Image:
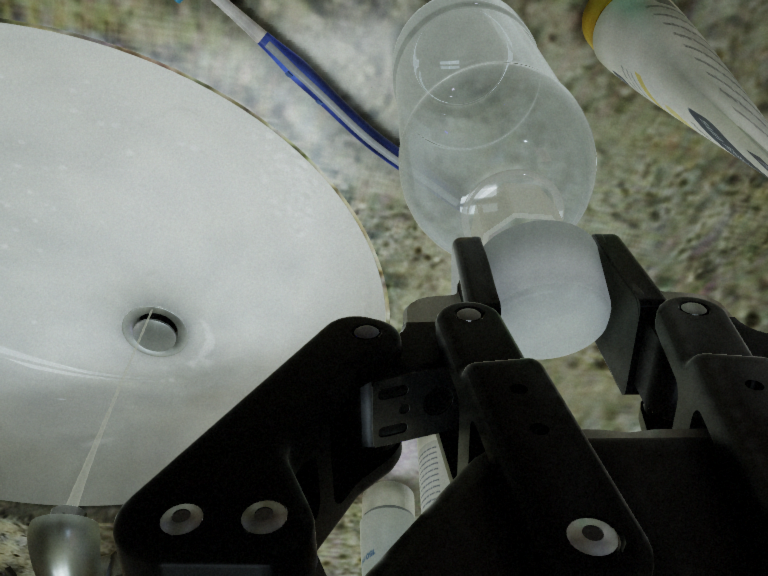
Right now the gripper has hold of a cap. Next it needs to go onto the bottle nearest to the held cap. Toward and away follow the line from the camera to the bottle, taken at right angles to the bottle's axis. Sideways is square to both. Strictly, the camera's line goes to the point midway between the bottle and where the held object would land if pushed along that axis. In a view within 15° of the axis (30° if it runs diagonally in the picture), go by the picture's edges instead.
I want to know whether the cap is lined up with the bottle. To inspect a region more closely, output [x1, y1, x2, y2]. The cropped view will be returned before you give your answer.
[430, 140, 660, 370]
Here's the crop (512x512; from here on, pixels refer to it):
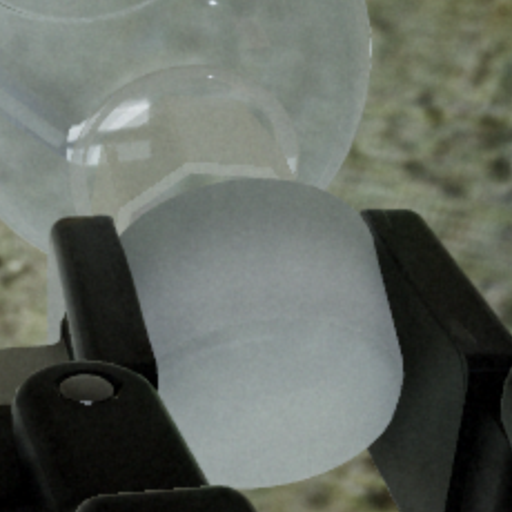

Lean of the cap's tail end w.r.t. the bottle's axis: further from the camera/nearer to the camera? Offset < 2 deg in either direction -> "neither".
Further

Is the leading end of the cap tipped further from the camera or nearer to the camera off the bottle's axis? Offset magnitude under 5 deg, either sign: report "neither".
Nearer

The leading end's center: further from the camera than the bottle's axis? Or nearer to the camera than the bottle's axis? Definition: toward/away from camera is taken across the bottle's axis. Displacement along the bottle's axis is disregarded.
Nearer

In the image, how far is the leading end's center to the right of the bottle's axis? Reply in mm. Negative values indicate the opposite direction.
+2

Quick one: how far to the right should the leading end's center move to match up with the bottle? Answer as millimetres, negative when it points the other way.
-2

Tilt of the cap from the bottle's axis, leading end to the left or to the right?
Right

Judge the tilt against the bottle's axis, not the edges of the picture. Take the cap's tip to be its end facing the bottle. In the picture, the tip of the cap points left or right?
right
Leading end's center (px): (234, 273)
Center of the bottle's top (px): (209, 250)
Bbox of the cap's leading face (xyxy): [98, 177, 373, 357]
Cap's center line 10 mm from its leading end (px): (249, 346)
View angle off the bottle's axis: 34 deg
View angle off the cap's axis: 49 deg
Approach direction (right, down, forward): [0.00, -0.58, 0.82]
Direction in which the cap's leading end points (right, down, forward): [0.00, -0.77, 0.64]
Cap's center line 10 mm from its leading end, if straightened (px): (252, 327)
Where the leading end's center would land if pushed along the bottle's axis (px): (218, 224)
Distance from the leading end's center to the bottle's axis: 3 mm
